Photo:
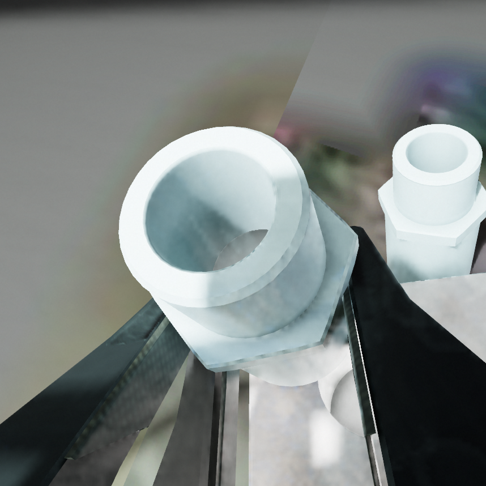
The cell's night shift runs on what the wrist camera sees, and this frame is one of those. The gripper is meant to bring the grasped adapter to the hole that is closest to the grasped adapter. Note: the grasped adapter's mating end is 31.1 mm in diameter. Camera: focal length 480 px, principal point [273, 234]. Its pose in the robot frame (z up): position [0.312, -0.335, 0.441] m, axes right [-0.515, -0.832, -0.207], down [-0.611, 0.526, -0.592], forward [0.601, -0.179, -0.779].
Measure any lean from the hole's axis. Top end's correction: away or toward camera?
away
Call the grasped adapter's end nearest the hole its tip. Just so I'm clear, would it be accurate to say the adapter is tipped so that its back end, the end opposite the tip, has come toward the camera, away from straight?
Yes
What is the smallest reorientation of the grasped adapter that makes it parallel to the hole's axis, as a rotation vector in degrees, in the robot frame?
[7, 12, 0]
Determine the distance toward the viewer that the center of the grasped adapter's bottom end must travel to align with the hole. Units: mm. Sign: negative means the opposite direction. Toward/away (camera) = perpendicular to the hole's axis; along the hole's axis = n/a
+8.5
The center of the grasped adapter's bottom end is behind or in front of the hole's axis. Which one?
Behind
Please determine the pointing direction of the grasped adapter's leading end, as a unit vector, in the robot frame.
[0.20, -0.13, -0.97]
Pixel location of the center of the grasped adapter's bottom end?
[291, 318]
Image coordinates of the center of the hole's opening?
[378, 375]
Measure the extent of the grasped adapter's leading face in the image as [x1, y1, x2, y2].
[228, 257, 357, 386]
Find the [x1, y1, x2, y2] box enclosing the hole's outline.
[318, 320, 443, 439]
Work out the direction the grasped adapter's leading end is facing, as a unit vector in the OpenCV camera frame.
[0.20, 0.39, 0.90]
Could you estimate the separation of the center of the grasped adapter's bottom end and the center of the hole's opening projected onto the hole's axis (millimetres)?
26.1 mm
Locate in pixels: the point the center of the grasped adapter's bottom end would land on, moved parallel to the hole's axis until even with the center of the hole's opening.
[307, 360]
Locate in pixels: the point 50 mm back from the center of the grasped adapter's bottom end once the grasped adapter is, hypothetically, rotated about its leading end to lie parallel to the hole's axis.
[234, 174]
